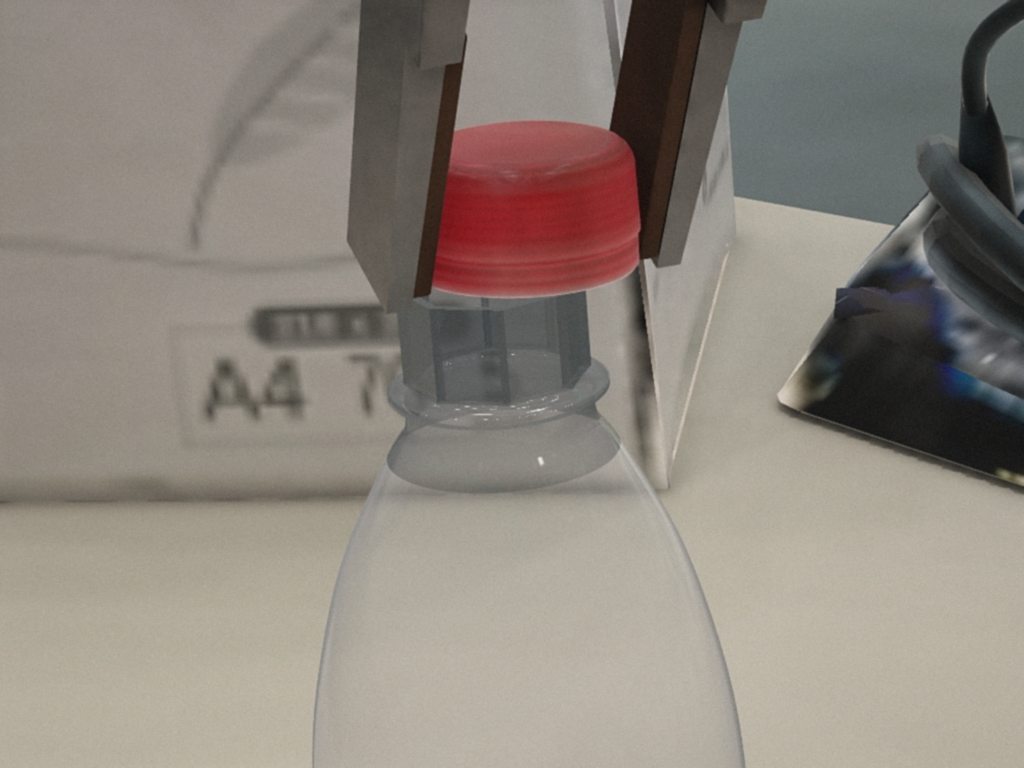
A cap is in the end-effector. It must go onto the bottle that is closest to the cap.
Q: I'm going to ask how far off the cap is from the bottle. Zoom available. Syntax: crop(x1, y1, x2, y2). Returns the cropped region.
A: crop(300, 50, 780, 530)
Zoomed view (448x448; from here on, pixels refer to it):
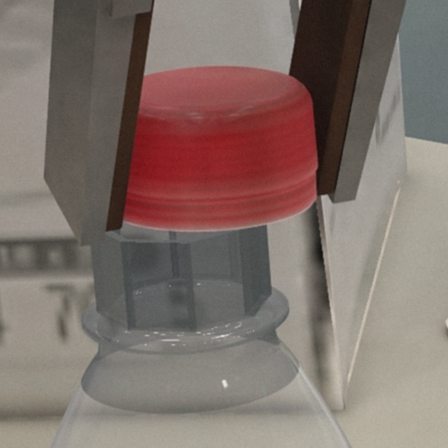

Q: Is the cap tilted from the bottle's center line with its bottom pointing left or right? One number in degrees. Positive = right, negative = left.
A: -2

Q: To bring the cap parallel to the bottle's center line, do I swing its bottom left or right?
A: right

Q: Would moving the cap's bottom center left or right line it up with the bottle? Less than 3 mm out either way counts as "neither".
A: left

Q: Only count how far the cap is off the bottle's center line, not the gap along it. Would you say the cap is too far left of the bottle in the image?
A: No

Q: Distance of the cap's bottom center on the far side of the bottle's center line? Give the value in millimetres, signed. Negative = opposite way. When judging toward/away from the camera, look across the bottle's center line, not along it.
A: -3.8

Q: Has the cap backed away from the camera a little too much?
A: No

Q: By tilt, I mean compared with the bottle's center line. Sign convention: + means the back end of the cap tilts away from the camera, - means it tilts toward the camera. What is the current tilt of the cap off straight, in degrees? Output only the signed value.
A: +2

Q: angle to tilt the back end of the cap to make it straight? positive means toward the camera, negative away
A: +2°
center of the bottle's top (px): x=177, y=216
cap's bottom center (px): x=212, y=202
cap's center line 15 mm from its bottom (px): x=207, y=106
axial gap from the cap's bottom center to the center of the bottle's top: 2.9 mm
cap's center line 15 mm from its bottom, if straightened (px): x=204, y=108
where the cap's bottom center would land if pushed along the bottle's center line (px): x=213, y=221
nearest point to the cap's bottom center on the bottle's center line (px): x=175, y=198
